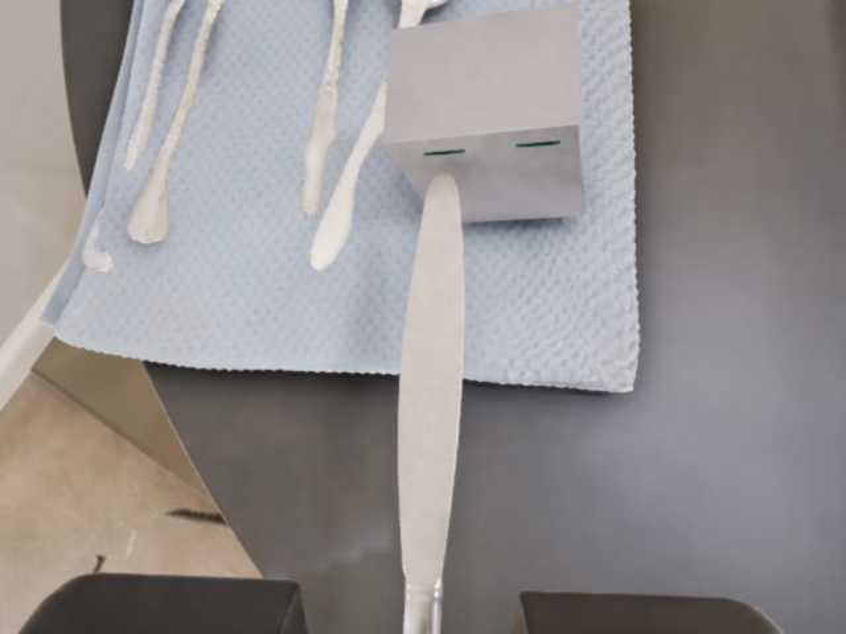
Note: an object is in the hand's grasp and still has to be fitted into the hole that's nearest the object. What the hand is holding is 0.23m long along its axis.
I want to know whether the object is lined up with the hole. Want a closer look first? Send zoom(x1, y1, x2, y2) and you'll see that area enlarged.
zoom(320, 120, 510, 310)
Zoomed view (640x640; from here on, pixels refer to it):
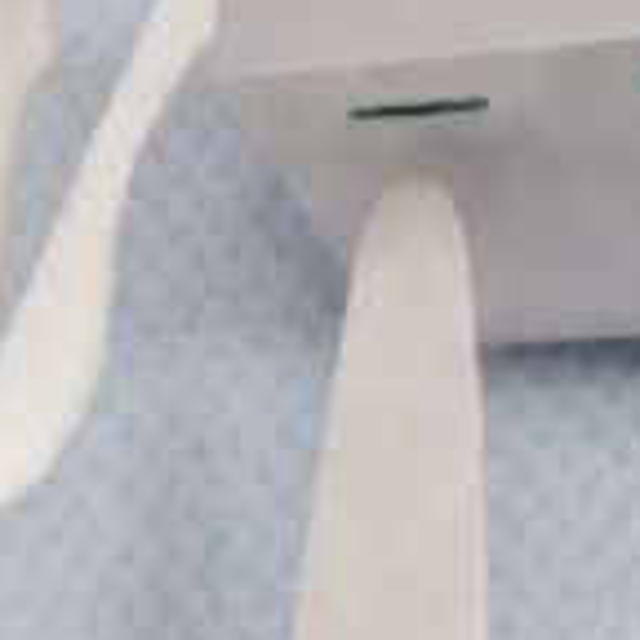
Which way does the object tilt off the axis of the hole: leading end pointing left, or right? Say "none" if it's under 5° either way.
none
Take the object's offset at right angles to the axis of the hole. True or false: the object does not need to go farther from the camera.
True
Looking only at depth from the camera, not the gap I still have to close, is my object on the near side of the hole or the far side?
It's on the far side.
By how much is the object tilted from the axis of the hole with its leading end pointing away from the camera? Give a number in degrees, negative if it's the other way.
1
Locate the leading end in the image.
(414, 177)
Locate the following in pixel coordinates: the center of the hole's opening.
(418, 110)
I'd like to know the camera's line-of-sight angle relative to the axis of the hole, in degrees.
62°
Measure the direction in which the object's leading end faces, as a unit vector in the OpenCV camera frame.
[0.05, -0.97, 0.25]
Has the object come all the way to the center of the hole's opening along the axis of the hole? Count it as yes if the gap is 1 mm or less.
No
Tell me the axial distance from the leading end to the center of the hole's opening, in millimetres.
4.3 mm
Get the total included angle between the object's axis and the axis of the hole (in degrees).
2°
